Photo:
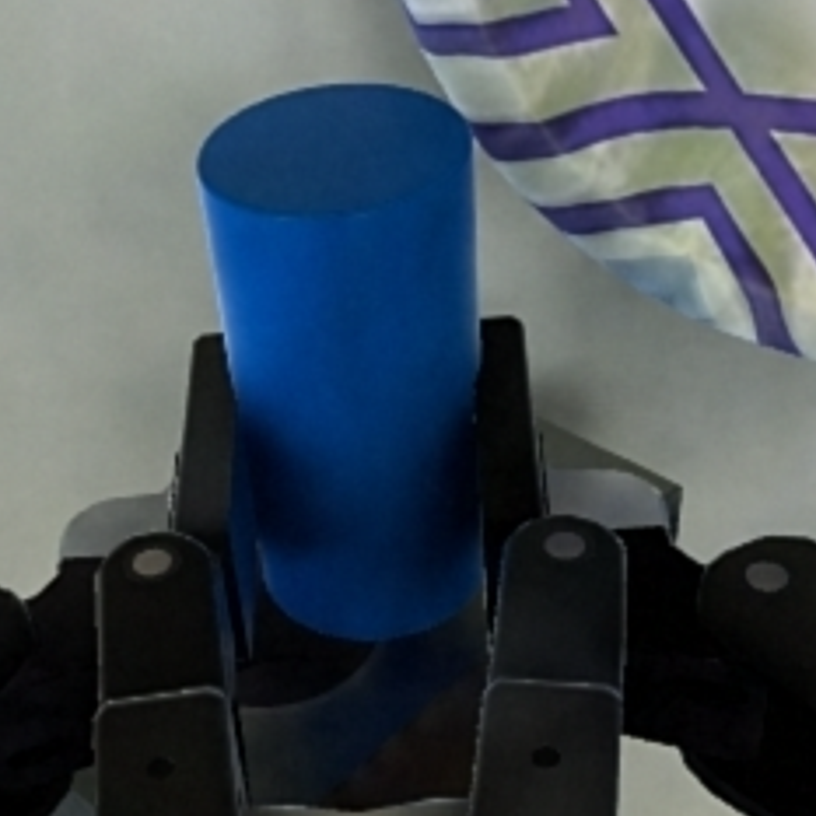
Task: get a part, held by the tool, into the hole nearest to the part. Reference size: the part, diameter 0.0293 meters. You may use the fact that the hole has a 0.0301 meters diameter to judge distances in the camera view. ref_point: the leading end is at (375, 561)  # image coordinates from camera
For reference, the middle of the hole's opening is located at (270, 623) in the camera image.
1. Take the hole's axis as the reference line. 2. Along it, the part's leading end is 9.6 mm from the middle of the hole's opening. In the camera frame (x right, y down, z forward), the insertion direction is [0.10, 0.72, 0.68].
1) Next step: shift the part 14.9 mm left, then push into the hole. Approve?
Yes. It's already straight, so go ahead.

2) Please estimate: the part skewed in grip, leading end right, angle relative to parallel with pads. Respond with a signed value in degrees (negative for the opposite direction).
+1

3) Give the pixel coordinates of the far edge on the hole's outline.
(264, 548)

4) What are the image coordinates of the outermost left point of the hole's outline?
(159, 635)

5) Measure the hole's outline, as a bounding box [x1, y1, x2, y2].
[160, 547, 380, 706]

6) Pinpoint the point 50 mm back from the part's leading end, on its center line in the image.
(341, 227)

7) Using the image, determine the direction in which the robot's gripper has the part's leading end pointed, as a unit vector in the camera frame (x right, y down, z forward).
[0.11, 0.74, 0.67]

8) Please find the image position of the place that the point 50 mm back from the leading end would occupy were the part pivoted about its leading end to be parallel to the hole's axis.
(349, 231)

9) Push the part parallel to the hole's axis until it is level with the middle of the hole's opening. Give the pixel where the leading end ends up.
(379, 612)
